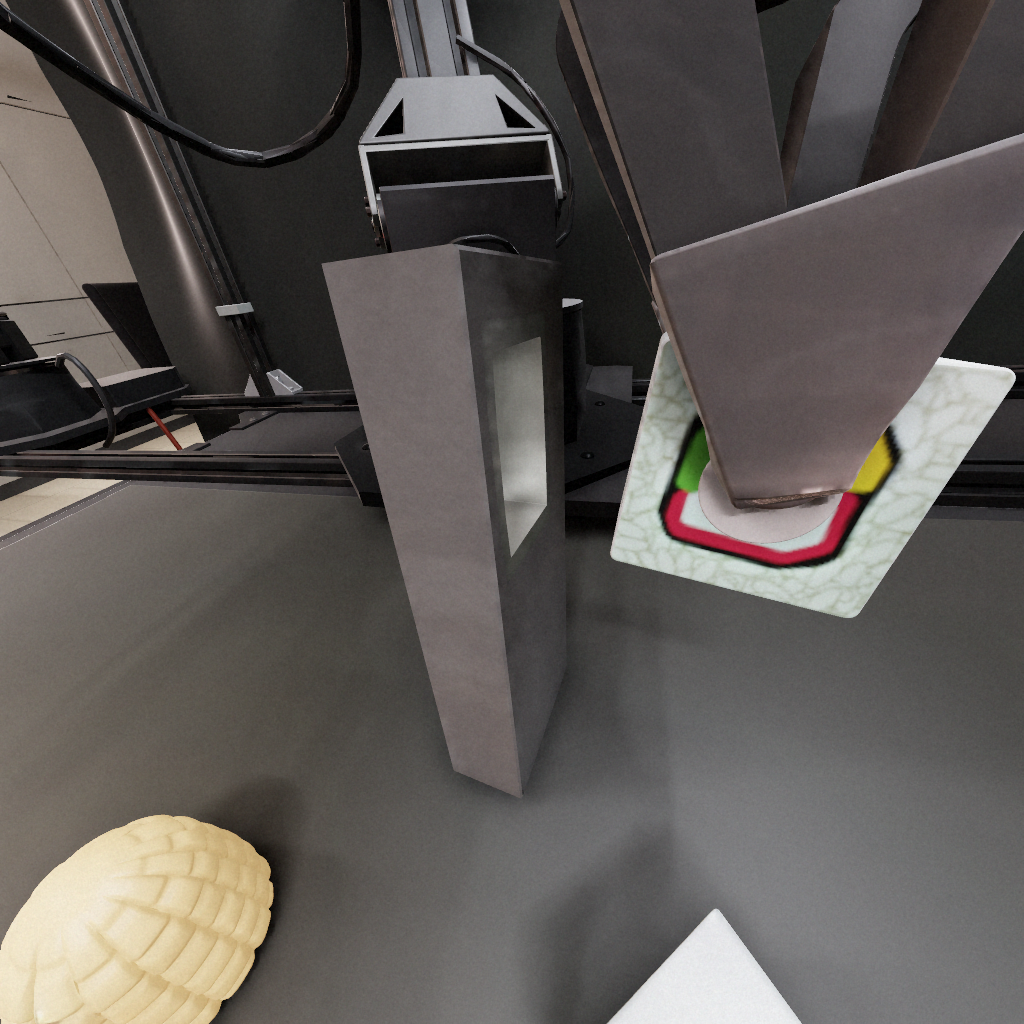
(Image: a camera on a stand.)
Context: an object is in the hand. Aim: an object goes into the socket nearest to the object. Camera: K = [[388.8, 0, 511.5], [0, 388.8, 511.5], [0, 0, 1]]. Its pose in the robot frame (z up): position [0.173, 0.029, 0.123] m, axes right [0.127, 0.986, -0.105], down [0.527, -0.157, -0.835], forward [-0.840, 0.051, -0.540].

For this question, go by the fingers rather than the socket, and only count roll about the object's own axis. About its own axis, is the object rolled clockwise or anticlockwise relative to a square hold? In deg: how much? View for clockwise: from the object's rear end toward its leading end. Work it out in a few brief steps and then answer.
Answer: Across its leading end, its midline runs from (614, 530) to (663, 331)
Square in the fingers, that would run from (614, 532) to (663, 331)
So it's rolled about 3° anticlockwise
Final answer: Anticlockwise, 3°
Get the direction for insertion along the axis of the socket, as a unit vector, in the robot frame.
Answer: [-0.49, -0.87, 0.00]
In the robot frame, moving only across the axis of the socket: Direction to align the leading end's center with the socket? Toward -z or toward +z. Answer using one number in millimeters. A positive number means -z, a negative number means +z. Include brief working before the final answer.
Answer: Move toward the bottom of the picture ≈ 1.8 mm, along [0.36, -0.20, -0.91]
Move further from the camera ≈ -0.5 mm, along [-0.79, 0.45, -0.41]
z: 1.8 × -0.91 + -0.5 × -0.41 = -1.4 mm
Final answer: +1.4
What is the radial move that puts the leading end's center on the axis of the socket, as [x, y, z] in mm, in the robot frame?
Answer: [1.1, -0.6, -1.4]
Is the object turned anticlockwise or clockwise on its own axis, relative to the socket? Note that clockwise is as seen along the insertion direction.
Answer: Clockwise
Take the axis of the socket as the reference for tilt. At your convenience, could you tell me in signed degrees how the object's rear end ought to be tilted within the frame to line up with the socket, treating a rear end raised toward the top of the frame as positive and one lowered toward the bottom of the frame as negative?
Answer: +7°
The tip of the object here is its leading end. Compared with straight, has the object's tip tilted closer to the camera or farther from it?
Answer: Closer to the camera.
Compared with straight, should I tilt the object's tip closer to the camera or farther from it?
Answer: Farther from the camera.
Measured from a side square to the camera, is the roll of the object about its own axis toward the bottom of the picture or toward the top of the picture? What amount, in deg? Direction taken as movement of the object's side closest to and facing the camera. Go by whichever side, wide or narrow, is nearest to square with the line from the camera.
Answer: Down, 16°
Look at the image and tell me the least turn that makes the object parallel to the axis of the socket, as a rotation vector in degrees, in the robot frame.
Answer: [8, -4, -3]
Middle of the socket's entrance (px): (525, 447)
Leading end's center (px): (635, 443)
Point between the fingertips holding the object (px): (744, 480)
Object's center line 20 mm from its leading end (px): (765, 465)
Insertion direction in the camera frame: [-0.92, -0.12, 0.37]
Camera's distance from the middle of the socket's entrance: 7.5 cm
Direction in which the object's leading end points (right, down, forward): [-0.94, -0.22, 0.25]
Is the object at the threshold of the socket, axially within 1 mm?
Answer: No
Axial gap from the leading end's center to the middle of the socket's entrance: 19.8 mm
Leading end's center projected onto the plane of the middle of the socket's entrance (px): (527, 437)
